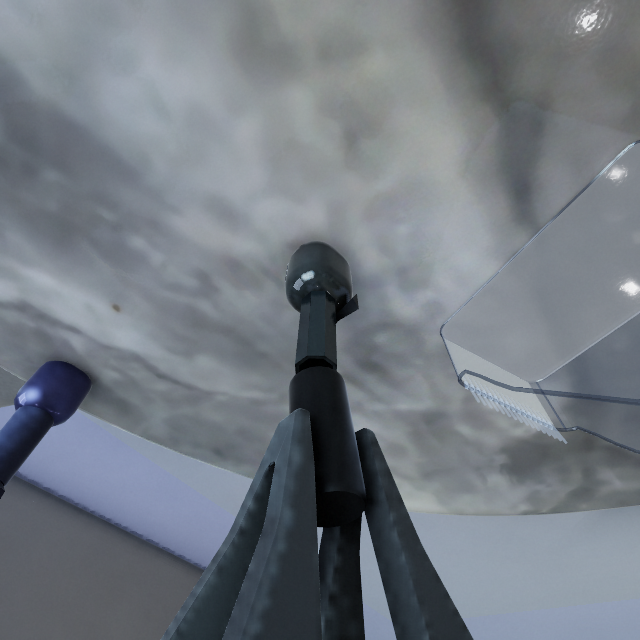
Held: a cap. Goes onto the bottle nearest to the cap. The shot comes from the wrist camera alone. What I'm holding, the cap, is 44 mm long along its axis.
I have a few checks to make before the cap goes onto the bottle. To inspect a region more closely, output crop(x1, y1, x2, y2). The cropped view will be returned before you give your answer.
crop(220, 300, 490, 570)
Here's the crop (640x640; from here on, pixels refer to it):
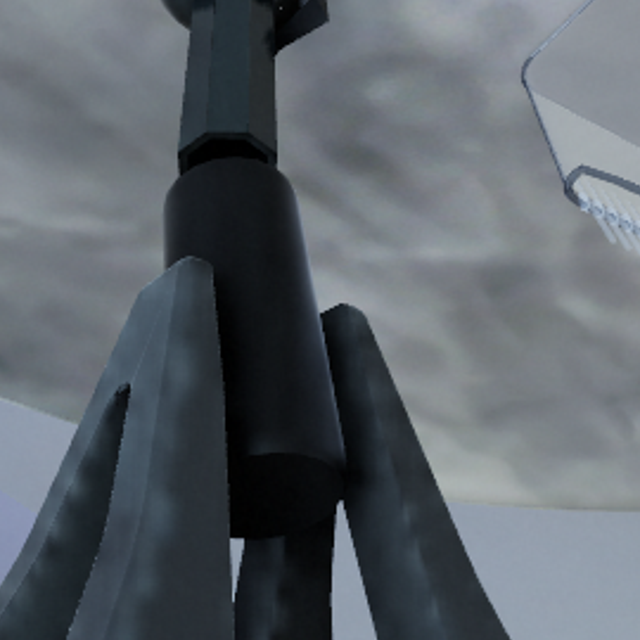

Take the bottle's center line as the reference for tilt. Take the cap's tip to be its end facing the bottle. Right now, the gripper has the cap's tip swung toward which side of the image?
Left

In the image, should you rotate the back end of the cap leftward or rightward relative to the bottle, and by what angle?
Leftward, 6°

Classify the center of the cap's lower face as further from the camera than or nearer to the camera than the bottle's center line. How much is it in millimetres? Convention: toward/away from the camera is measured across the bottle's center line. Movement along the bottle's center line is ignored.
4.5 mm further

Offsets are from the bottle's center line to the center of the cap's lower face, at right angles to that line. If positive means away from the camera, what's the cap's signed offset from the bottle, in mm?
+4.5 mm

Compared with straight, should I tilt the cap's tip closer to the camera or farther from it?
Closer to the camera.

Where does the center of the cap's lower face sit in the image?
(229, 208)

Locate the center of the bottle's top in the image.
(227, 167)

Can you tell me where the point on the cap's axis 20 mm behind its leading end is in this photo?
(243, 316)

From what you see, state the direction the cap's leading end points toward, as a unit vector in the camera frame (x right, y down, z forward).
[-0.10, -0.55, 0.83]

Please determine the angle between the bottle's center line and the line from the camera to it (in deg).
46

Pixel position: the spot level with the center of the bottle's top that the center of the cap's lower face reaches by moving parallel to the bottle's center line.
(230, 188)
